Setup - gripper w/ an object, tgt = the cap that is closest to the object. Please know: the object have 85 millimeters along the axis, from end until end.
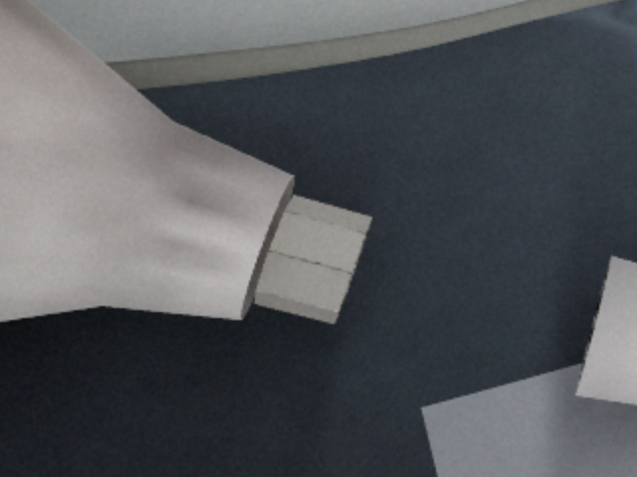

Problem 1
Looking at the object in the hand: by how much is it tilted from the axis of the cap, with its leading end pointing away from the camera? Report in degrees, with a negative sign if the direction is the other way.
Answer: 8
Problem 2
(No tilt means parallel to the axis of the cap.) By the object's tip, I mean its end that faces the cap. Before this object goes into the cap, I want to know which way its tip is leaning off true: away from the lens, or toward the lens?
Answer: Away from the lens
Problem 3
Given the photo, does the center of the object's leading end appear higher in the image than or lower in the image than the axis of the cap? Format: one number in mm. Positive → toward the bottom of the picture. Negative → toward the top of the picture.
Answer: -0.2
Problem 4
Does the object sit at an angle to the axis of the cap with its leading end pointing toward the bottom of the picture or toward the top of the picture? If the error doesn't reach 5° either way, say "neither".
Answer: neither
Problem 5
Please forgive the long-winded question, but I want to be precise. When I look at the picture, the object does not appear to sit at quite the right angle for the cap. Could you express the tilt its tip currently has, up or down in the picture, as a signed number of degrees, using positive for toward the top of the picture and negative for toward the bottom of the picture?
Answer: -3°
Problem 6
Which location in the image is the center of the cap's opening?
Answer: [593, 324]
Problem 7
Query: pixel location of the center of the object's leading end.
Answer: [353, 270]
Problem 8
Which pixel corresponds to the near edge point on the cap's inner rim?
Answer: [595, 325]
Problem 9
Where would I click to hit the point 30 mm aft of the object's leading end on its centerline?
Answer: [46, 187]
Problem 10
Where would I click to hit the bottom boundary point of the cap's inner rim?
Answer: [578, 385]
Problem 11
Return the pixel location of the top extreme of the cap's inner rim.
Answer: [608, 265]
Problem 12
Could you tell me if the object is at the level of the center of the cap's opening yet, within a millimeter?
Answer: No
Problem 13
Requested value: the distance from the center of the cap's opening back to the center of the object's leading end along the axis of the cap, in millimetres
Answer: 26.1 mm
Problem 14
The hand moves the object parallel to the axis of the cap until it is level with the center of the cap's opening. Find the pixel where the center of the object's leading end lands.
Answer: [593, 323]
